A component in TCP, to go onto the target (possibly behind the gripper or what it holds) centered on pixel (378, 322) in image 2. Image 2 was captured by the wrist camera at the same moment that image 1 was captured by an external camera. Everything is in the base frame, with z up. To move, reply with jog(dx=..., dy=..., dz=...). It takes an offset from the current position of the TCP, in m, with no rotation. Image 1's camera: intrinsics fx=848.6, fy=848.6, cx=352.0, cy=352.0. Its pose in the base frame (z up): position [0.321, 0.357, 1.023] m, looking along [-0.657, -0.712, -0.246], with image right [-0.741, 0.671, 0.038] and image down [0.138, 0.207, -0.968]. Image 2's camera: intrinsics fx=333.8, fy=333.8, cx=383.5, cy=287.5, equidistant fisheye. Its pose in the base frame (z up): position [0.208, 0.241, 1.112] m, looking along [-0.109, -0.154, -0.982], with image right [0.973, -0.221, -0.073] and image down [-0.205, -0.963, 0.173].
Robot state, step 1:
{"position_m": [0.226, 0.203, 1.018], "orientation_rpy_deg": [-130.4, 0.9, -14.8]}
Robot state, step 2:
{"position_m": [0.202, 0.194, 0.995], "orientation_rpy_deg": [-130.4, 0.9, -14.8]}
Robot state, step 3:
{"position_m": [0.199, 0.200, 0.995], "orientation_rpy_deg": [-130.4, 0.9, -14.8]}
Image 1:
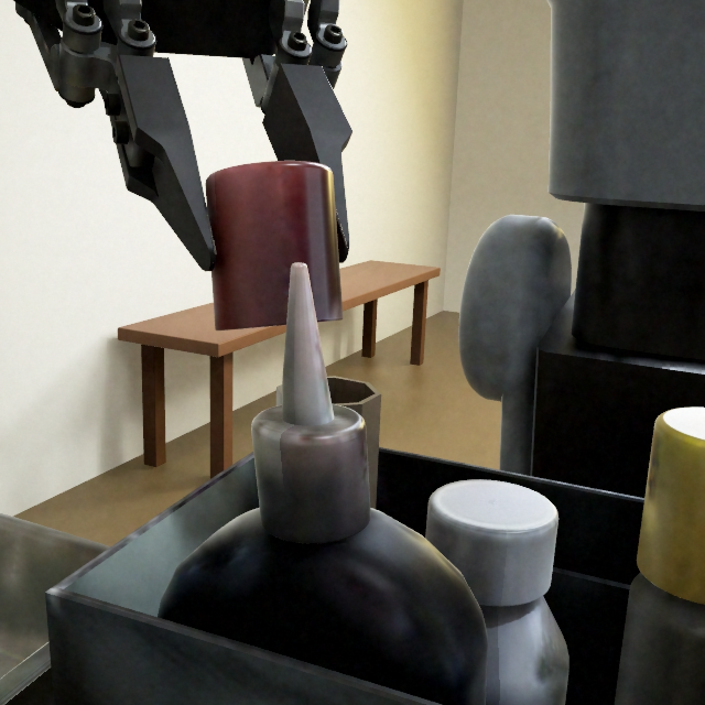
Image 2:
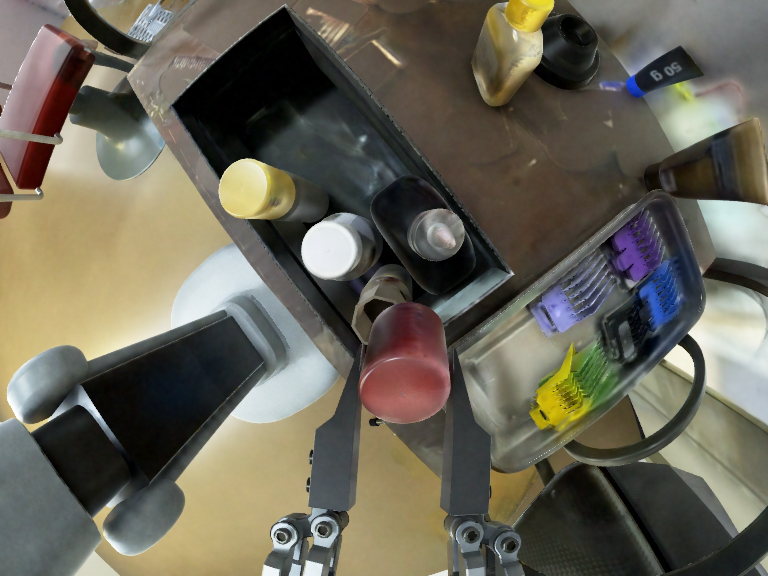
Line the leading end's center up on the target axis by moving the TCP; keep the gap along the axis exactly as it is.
jog(dx=-0.013, dy=0.003, dz=0.000)
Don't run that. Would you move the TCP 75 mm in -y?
jog(dx=0.000, dy=-0.075, dz=0.000)
